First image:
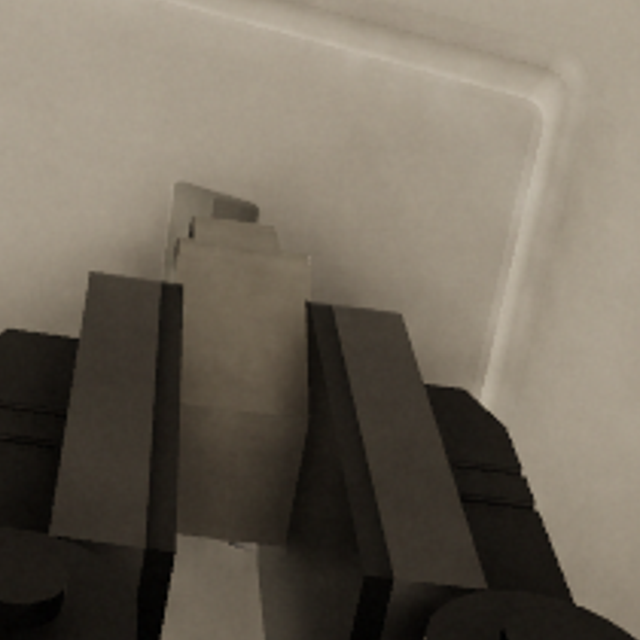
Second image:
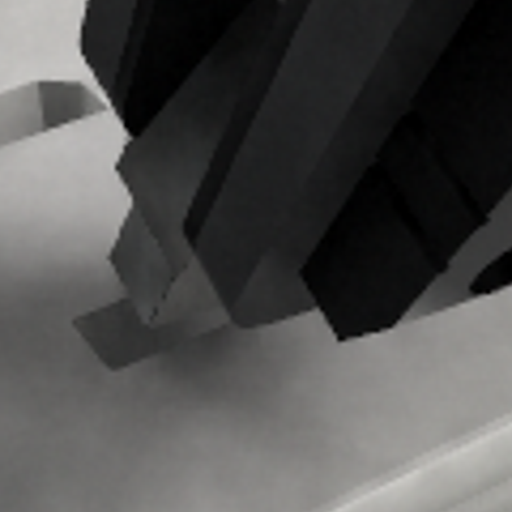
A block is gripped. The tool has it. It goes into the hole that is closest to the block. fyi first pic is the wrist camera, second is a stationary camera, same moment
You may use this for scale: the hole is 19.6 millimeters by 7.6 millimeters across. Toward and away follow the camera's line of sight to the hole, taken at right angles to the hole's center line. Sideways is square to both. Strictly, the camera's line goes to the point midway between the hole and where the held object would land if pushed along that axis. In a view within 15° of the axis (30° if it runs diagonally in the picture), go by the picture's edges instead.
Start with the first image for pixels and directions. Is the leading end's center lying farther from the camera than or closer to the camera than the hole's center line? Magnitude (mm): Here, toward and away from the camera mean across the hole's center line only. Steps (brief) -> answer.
The first image: leading end at (216, 327), hole at (202, 295)
The second image: leading end at (227, 264), hole at (192, 302)
Let g be the gap along the axis, d the offset away from the first image's camera, and s the offset to the right in the first image
s ≈ 2.7 mm
In the first image it looks 1.1 mm out along the axis: 0.58 g + 0.81 d - 0.01 s = 1.1
In the second image it looks 2.9 mm out along the axis: 0.77 g - 0.64 s = 2.9
Solving: g = 6.0 mm, d = -2.9 mm
Answer: closer, 2.9 mm
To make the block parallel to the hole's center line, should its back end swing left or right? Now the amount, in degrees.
left, 16°
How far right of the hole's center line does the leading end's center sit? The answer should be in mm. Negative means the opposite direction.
2.7
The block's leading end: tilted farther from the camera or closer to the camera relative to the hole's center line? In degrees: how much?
farther, 20°
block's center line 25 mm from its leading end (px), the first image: (229, 471)
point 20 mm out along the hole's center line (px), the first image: (95, 408)
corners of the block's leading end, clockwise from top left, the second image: (107, 256), (299, 205), (340, 270), (146, 329)
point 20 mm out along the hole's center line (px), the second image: (182, 89)
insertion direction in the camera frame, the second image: [0.09, 0.71, 0.70]
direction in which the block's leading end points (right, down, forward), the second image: [-0.25, 0.46, 0.85]
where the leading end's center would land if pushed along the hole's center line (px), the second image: (228, 321)
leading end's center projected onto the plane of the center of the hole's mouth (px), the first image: (244, 295)
